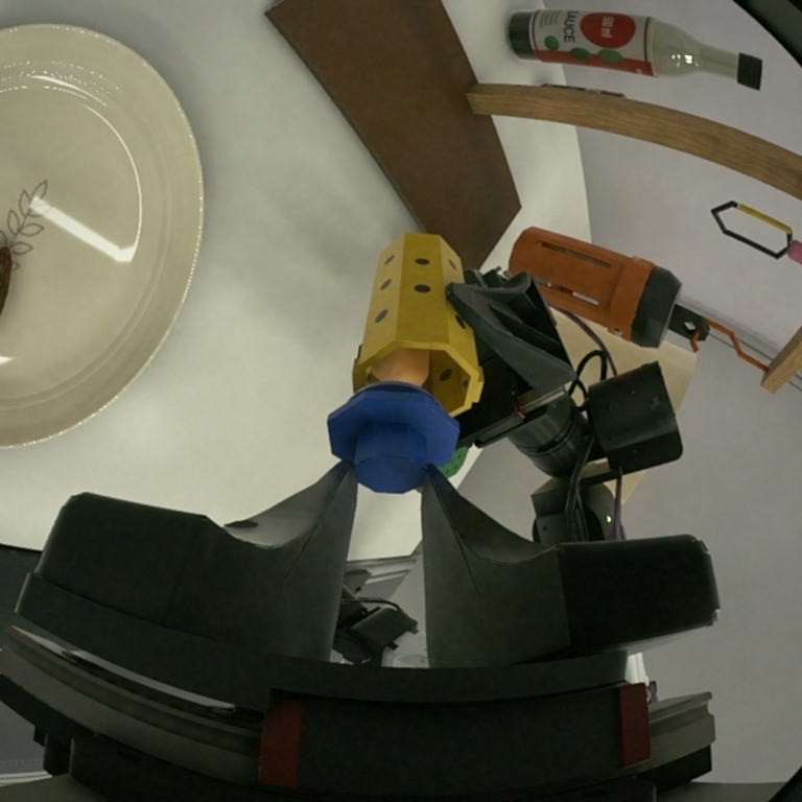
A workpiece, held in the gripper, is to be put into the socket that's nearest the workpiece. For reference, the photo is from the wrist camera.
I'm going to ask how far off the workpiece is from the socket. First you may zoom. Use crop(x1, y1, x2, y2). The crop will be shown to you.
crop(270, 280, 530, 540)
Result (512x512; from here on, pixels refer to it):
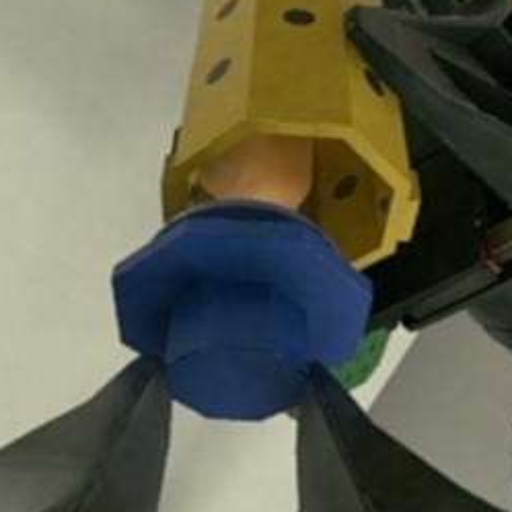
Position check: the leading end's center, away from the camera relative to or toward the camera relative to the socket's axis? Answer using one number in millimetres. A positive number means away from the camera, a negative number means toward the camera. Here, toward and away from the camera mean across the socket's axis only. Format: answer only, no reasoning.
5
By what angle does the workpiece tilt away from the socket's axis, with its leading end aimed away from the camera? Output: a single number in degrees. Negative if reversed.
0
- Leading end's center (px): (243, 261)
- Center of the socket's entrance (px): (288, 212)
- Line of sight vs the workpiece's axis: 49°
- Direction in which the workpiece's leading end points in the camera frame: [0.04, -0.73, 0.68]
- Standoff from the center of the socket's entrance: 9 mm
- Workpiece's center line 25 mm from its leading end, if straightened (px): (236, 368)
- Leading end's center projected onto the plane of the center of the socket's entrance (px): (245, 227)
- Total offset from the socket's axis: 10 mm
